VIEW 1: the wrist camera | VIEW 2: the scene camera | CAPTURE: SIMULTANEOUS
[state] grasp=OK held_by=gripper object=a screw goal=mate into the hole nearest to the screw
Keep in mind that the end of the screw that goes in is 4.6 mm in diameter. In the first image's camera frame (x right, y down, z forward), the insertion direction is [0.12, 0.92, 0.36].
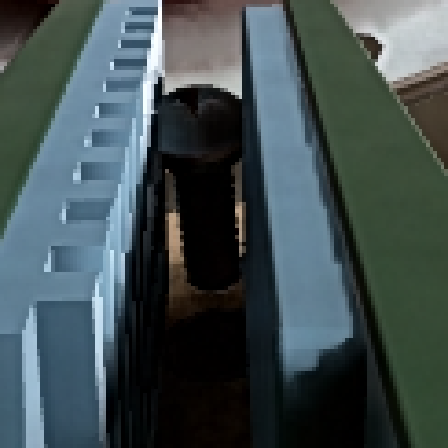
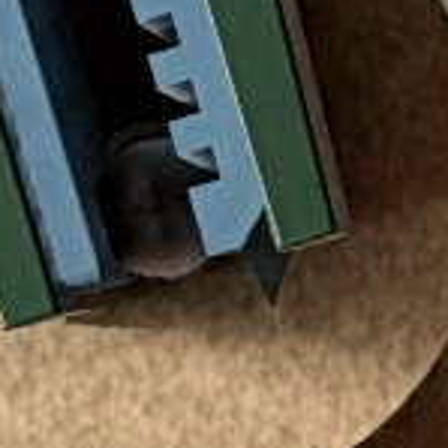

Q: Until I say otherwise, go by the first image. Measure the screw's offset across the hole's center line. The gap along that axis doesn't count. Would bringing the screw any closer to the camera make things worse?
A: No
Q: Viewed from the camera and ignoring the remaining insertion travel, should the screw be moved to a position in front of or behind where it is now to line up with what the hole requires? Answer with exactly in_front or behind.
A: in_front
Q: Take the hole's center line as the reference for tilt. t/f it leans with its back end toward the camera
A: true
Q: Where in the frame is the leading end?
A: (214, 277)
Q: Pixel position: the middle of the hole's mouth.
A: (219, 343)
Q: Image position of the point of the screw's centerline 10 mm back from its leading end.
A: (202, 170)
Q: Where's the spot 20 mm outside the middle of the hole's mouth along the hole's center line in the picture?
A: (184, 103)
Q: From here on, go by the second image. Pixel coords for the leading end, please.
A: (173, 244)
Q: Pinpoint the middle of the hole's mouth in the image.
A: (151, 178)
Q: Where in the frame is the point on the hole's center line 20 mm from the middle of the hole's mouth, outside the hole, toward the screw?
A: (148, 141)
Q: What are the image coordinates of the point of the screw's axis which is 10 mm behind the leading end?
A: (163, 218)
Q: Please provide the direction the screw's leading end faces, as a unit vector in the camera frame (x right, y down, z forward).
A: [0.18, 0.17, 0.97]
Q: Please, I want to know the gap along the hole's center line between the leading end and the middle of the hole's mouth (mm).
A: 2.8
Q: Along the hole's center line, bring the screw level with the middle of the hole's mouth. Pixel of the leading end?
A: (173, 248)
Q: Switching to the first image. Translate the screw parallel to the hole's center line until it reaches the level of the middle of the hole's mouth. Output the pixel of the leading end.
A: (218, 306)
